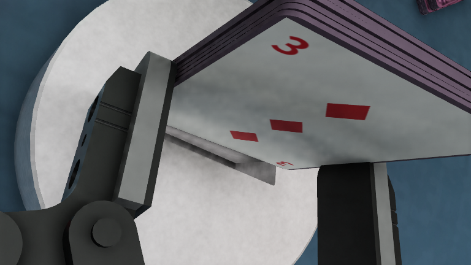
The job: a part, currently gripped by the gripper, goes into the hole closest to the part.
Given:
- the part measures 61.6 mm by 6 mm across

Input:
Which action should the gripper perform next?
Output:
Swing the part's tail end 2° down in the image and 4° farther from the camera, pivoting on its leading end. Shift the part 3.4 mm down in the image and 6.0 mm farther from the camera. Then slide it straight in.

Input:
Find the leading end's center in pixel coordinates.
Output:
[214, 134]

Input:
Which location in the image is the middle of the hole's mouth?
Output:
[209, 144]

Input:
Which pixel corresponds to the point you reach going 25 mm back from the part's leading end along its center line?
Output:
[250, 124]

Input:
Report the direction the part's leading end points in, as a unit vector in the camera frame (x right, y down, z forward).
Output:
[-0.45, 0.11, 0.89]

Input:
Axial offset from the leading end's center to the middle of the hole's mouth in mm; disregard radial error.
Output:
15.8 mm

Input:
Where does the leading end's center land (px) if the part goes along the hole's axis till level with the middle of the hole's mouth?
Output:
[193, 137]

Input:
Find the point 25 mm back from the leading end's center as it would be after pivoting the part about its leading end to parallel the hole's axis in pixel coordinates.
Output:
[255, 127]

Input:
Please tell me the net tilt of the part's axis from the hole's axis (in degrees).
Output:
4
